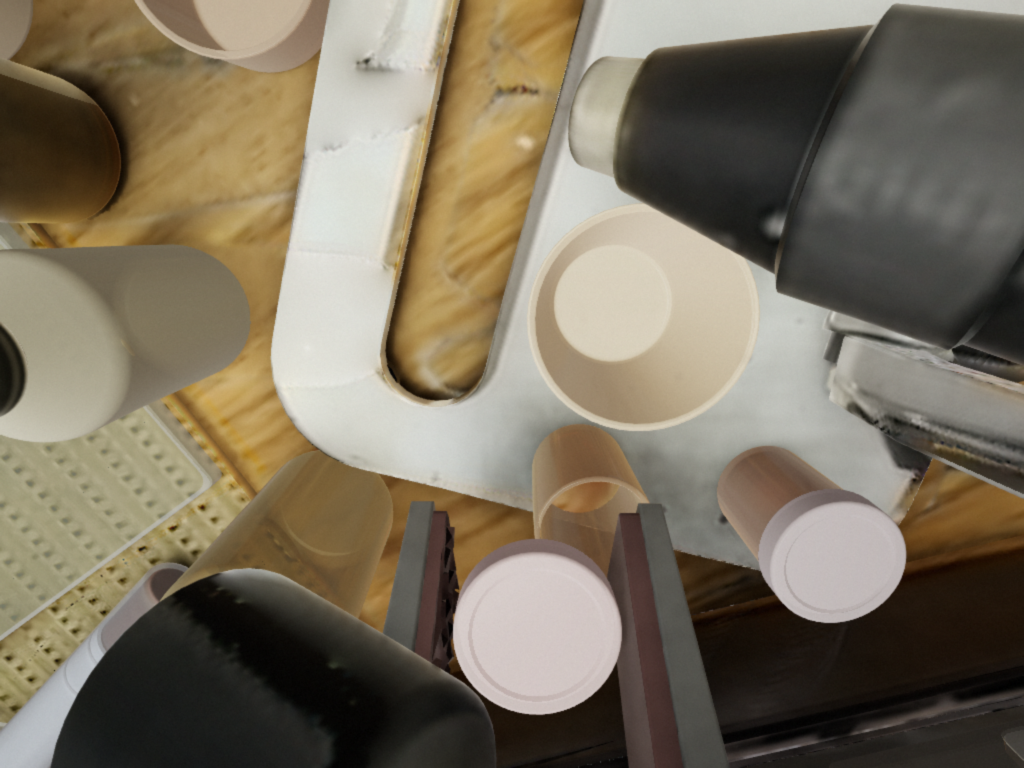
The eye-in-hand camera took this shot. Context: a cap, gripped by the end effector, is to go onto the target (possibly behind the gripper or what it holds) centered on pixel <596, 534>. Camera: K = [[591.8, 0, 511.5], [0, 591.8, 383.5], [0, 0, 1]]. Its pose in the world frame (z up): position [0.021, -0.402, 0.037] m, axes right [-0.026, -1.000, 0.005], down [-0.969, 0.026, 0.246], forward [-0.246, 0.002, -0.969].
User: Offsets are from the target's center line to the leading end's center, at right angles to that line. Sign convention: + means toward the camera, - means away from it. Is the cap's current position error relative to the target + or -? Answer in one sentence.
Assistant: The error is -.
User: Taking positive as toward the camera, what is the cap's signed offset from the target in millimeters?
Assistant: -2 mm
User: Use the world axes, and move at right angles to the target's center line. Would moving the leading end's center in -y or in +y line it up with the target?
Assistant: -y
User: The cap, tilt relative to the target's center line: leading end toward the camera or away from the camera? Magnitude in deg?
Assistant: away, 10°
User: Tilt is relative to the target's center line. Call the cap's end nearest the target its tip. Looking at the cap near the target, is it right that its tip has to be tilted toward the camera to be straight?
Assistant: Yes
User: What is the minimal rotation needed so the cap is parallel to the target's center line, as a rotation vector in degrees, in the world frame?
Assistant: [1, -10, 0]
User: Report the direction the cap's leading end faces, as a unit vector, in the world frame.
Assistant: [-0.17, -0.03, -0.98]
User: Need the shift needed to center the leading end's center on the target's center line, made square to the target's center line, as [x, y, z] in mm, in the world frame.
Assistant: [3.4, -11.3, 0.0]
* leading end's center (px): (536,616)
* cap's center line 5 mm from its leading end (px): (536,633)
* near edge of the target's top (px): (587,477)
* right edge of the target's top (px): (657,523)
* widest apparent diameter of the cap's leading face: 161 px
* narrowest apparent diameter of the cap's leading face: 154 px
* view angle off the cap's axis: 26°
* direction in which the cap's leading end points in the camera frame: [0.02, -0.08, 1.00]
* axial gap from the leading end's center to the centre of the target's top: 18 mm
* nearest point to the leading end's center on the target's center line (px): (613,593)
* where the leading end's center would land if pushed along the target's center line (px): (531,553)
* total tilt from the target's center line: 10°
